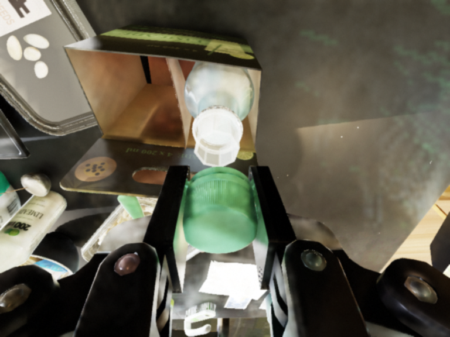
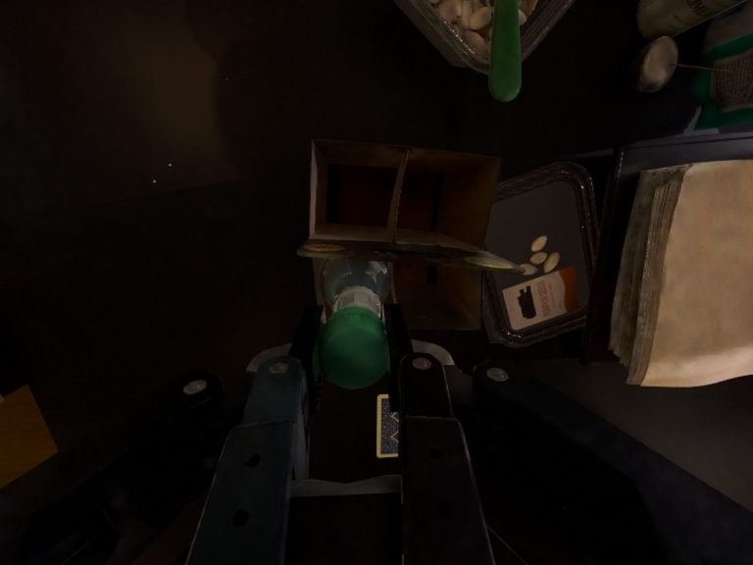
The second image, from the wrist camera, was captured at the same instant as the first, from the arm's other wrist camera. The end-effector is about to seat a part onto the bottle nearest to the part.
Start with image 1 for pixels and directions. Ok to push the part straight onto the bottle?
No. Shift the part 1.8 mm to the left and 4.2 mm toward the viewer. Then guide it straight on.
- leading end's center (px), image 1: (219, 191)
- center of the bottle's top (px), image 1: (216, 150)
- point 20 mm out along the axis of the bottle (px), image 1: (215, 178)
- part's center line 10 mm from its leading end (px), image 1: (219, 211)
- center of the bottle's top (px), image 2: (357, 322)
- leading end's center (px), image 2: (354, 334)
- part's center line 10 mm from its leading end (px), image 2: (354, 346)
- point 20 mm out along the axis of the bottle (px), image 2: (358, 341)
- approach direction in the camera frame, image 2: [-0.08, -0.27, 0.96]
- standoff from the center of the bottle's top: 22.5 mm
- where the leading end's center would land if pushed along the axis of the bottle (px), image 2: (353, 313)
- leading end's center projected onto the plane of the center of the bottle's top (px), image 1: (220, 157)
